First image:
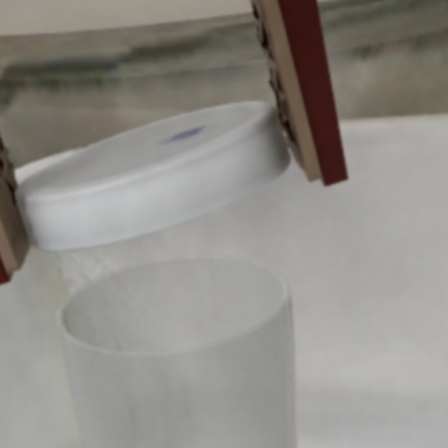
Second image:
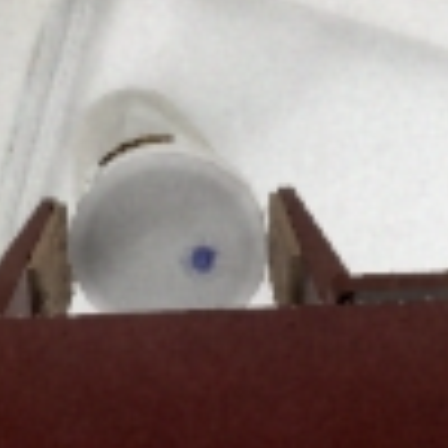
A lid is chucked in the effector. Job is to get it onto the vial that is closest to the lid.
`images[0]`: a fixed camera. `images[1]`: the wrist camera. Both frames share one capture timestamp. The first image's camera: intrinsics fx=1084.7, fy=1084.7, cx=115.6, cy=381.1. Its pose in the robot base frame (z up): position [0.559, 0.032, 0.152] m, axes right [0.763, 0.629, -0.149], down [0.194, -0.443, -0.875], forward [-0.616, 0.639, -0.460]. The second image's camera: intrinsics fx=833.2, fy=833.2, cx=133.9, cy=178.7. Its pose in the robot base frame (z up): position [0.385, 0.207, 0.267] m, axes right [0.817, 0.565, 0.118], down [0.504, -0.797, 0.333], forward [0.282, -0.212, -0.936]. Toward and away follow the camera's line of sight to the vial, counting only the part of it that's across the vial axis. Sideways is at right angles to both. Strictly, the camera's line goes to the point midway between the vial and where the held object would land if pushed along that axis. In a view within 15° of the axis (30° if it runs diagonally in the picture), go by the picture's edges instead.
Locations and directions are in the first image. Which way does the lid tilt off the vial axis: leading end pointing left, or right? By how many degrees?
Right, 9.5 deg
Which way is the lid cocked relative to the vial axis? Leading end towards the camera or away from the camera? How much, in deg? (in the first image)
Towards, 6.3 deg
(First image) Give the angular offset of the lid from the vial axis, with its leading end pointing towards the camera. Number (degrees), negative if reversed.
+6.3
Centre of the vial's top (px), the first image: (171, 299)
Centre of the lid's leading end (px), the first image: (158, 199)
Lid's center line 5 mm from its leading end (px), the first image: (149, 170)
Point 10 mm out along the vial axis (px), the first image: (164, 243)
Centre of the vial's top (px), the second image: (156, 208)
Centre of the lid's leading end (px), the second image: (168, 237)
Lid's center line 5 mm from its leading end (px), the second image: (168, 244)
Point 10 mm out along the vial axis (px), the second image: (163, 224)
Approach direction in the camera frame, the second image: [-0.12, -0.33, 0.94]
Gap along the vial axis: 17.5 mm
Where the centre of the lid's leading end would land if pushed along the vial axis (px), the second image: (157, 208)
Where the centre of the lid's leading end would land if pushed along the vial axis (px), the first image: (172, 298)
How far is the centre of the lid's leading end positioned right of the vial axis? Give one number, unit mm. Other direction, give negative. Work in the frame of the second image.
+0.1
